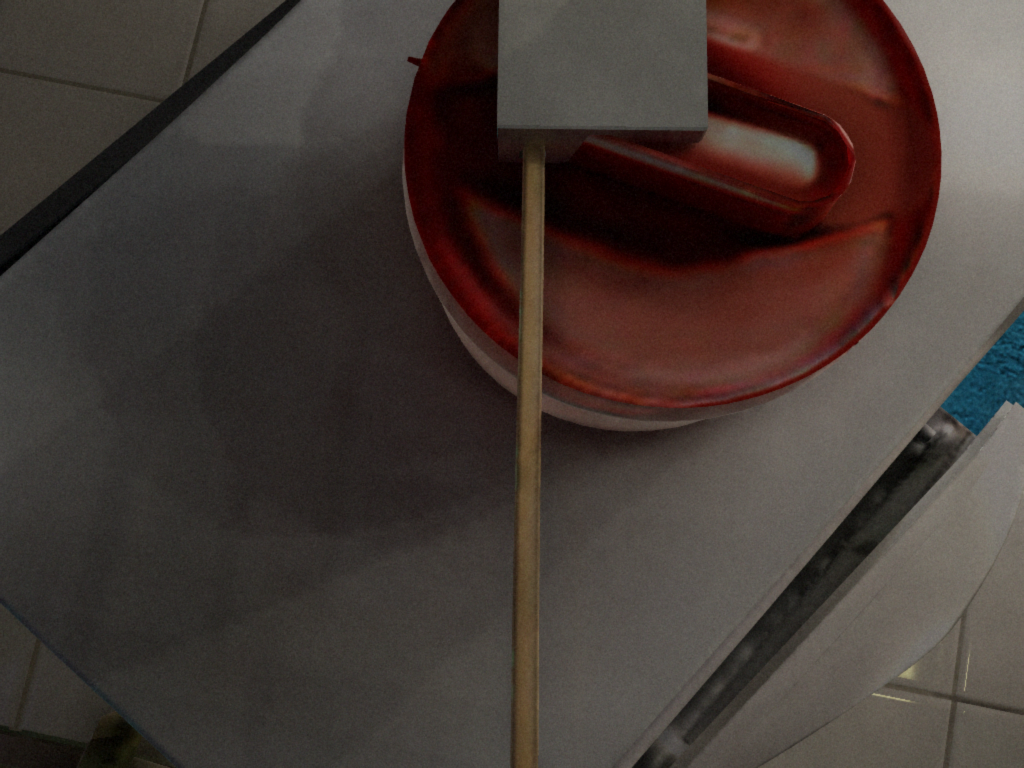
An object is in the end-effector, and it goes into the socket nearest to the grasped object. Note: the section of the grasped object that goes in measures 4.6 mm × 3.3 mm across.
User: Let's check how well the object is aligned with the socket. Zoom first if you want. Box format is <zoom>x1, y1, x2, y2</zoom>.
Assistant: <zoom>420, 70, 620, 270</zoom>
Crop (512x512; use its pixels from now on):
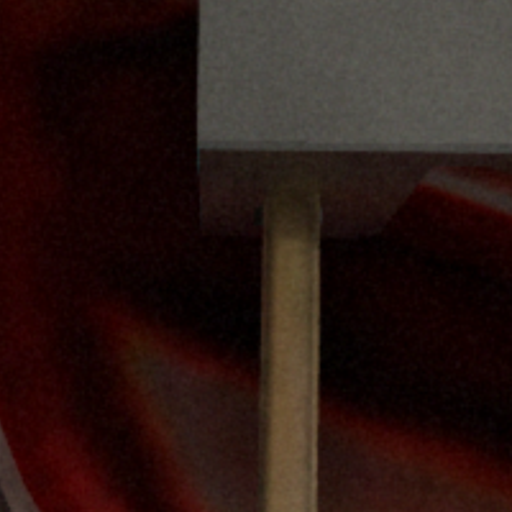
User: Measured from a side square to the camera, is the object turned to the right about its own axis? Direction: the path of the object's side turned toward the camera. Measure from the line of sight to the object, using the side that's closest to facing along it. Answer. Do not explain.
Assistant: Yes
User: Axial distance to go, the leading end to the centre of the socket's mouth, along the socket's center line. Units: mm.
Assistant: 1.2 mm
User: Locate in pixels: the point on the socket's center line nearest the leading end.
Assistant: (287, 228)
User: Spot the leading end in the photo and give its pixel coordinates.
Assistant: (292, 200)
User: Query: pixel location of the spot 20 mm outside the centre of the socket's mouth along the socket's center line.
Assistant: (285, 441)
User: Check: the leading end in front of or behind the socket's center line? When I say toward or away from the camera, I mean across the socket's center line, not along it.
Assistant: In front
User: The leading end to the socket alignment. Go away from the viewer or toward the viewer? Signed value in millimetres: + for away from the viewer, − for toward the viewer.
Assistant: +6.3
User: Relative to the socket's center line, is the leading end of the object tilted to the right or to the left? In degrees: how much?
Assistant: 0 degrees
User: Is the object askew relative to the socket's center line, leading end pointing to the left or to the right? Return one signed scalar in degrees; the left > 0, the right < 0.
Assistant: 0
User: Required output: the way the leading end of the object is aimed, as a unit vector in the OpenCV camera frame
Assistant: [0.02, -0.96, 0.26]
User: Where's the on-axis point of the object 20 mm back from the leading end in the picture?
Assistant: (289, 421)
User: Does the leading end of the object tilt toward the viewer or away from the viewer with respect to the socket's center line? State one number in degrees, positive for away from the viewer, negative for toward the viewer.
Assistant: +8
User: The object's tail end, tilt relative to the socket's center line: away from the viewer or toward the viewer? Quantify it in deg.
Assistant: Toward, 8 degrees
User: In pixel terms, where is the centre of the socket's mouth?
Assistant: (287, 215)
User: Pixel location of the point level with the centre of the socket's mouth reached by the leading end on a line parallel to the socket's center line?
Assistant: (292, 186)
